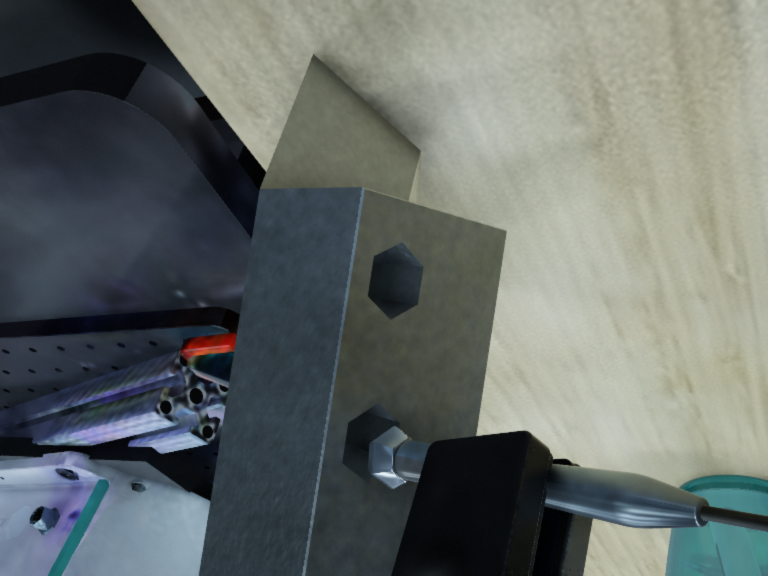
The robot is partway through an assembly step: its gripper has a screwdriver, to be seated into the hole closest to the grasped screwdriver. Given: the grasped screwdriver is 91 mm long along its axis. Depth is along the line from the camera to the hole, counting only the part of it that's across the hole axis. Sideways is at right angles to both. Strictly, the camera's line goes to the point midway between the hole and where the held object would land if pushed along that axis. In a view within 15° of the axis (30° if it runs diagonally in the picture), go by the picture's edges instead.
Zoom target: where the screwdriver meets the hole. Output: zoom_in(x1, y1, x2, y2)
zoom_in(330, 360, 480, 510)
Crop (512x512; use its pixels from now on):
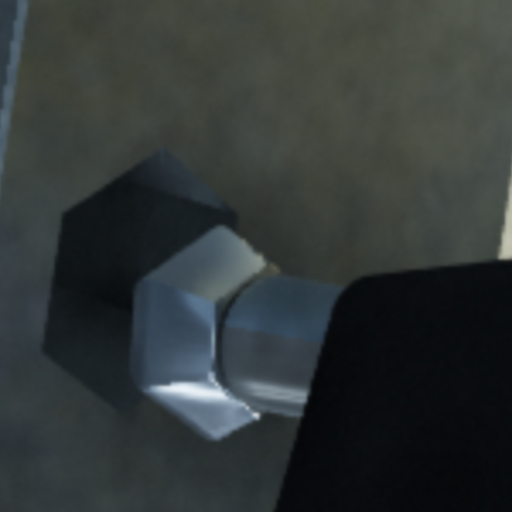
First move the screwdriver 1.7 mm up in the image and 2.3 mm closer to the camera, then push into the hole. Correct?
Not yet. That move goes the wrong way. Swing the screwdriver's back end 6.0° down in the image and 7.9° farther from the camera, pivoting on its leading end. Shift the screwdriver 1.7 mm up in the image and 2.3 mm farther from the camera. Then push it straight in.
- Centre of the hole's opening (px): (143, 281)
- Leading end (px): (184, 326)
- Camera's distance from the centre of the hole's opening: 16.2 cm
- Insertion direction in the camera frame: [-0.68, -0.09, 0.73]
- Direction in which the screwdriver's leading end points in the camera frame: [-0.62, 0.06, 0.78]
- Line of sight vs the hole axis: 45.2°
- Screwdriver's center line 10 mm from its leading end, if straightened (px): (305, 370)
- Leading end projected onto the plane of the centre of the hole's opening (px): (108, 299)
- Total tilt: 9.9°
